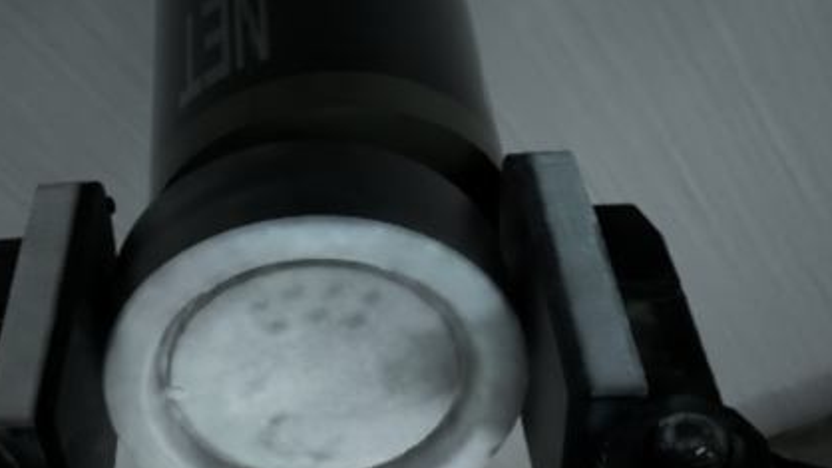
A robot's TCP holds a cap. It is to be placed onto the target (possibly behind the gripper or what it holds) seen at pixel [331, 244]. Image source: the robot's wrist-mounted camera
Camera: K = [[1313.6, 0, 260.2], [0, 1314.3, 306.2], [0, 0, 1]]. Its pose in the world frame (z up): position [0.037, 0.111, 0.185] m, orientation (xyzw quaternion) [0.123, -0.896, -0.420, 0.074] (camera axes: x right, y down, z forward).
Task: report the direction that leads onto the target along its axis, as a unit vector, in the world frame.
[0.00, 0.00, -1.00]

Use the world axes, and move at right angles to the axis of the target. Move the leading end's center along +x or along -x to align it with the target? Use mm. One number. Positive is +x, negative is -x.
-3.9

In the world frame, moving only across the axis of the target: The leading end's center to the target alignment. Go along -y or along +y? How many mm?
2.0 mm +y

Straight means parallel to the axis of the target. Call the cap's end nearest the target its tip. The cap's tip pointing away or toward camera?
away

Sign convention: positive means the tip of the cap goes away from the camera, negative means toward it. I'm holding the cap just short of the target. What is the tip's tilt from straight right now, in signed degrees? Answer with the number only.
10.4

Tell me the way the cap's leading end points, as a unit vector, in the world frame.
[-0.07, 0.17, -0.98]

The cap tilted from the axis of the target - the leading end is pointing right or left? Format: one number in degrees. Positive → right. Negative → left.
+0.4

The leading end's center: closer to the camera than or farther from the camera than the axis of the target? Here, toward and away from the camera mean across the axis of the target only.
Closer

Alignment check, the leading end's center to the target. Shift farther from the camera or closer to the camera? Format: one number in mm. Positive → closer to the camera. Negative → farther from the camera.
-3.3
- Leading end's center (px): x=309, y=306
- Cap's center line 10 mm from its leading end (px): x=312, y=373
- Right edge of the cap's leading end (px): x=508, y=292
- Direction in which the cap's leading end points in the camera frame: [-0.01, -0.65, 0.76]
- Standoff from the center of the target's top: 11.2 mm
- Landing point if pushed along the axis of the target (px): x=303, y=226
